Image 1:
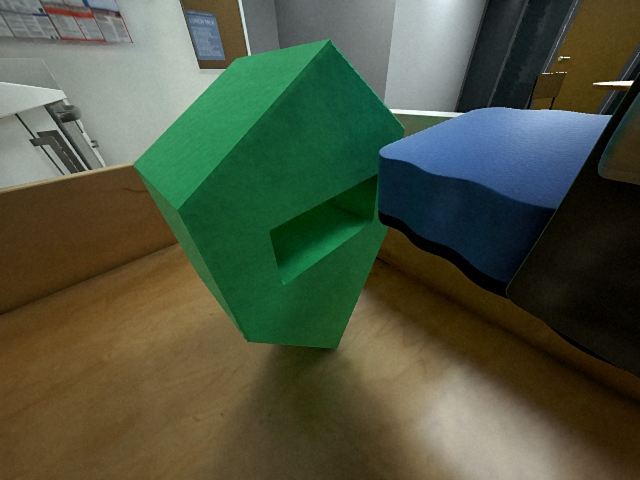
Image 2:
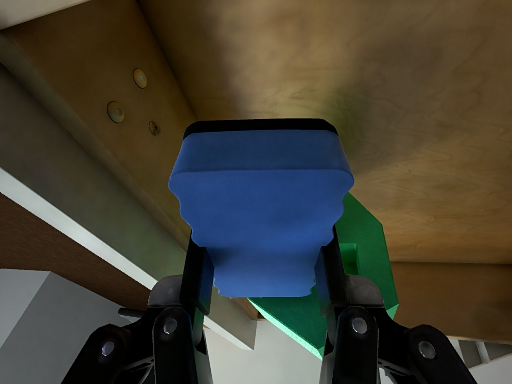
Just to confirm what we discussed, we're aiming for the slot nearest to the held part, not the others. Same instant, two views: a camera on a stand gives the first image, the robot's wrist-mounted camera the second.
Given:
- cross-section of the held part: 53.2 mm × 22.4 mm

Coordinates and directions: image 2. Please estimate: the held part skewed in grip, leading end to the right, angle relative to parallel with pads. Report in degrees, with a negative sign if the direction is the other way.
0

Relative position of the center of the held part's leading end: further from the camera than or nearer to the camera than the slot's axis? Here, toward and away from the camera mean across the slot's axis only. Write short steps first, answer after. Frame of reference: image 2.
Image 2: leading end at (264, 278), slot at (315, 260)
Image 1: leading end at (424, 160), slot at (335, 224)
Let g be the gap along the axis, d the offset away from image 2's camera, and s the offset to the right in image 2
s ≈ -34.3 mm
In image 2 it looks -4.3 mm out along the axis: 0.43 g + 0.88 d + 0.19 s = -4.3
In image 1 it looks 18.4 mm out along the axis: 0.83 g + 0.52 d - 0.22 s = 18.4
Solving: g = 16.6 mm, d = -5.6 mm
Final answer: Nearer

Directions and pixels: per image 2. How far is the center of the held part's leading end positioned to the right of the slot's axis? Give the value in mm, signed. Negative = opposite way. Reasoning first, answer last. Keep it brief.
Leading end at (264, 278), slot at (315, 260)
Gap along the axis ≈ 16.7 mm
Pushed straight in, it lands at (271, 288)
Its miss has a component of 51.9 px to the left
Scale that way ≈ 1.51 px/mm
Offset = 51.9 / 1.51 = 34.4 mm
Final answer: -34.4

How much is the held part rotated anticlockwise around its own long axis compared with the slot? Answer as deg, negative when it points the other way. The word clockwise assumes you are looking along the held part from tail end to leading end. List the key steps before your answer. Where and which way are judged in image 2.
Across its leading end, its midline runs from (227, 278) to (301, 278)
Matched to the slot, that would run from (228, 274) to (302, 282)
So it's rolled about 6° anticlockwise
Final answer: 6

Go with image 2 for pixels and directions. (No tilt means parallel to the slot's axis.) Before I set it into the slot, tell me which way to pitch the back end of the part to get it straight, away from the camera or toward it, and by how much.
Away from the camera by 6°

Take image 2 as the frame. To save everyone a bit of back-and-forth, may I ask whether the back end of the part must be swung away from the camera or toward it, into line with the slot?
Away

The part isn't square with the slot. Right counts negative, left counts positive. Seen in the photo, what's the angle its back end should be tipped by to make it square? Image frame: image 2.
13°

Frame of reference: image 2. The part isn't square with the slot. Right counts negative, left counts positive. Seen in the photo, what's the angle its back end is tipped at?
-13°
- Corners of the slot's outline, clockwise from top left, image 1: (268, 230), (378, 172), (373, 221), (282, 286)
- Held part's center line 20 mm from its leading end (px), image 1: (484, 177)
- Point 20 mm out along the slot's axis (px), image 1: (380, 246)
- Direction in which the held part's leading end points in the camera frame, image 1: [-0.51, -0.50, 0.70]
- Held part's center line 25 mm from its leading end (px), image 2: (263, 261)
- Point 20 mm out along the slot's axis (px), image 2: (311, 245)
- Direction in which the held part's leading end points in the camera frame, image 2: [0.04, 0.63, 0.78]
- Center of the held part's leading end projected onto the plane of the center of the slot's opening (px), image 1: (382, 153)

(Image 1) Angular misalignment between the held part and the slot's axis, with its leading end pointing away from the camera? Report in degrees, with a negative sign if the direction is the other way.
13

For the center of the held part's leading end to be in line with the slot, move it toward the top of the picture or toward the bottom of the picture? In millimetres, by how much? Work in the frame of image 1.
Down, 30.9 mm

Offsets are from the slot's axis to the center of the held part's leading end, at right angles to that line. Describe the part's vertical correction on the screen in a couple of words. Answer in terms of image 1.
Move it down

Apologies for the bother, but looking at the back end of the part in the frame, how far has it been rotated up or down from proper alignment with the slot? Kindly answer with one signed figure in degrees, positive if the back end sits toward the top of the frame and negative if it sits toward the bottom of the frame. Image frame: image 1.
-7°

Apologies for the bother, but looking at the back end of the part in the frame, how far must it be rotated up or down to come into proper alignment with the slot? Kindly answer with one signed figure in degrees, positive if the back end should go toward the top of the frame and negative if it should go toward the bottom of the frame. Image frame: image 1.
+7°
